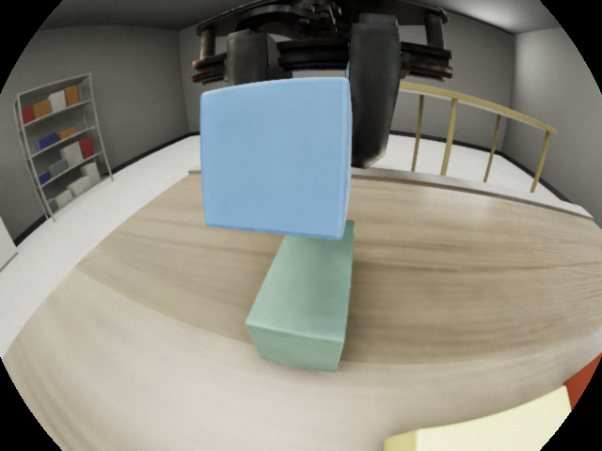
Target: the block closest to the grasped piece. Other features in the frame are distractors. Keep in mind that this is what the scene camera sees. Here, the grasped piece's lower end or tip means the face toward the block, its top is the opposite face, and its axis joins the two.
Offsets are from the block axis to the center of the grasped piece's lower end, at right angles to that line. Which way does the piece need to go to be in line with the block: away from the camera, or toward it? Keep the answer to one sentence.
It needs to go toward the camera.
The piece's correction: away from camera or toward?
Toward the camera.
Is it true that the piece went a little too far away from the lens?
Yes
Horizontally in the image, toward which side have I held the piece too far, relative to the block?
The left.
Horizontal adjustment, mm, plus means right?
3.0 mm
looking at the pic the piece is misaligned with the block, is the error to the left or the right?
to the left
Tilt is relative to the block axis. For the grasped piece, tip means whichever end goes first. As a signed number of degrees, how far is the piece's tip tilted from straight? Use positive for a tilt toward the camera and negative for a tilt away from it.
+16°
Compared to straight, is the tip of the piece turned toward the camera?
Yes
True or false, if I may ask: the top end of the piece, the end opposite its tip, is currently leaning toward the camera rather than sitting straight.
False
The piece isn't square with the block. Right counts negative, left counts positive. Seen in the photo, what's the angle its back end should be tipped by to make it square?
3°
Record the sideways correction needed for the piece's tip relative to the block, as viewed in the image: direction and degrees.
Right, 3°
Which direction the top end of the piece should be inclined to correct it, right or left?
It should be inclined to the left.
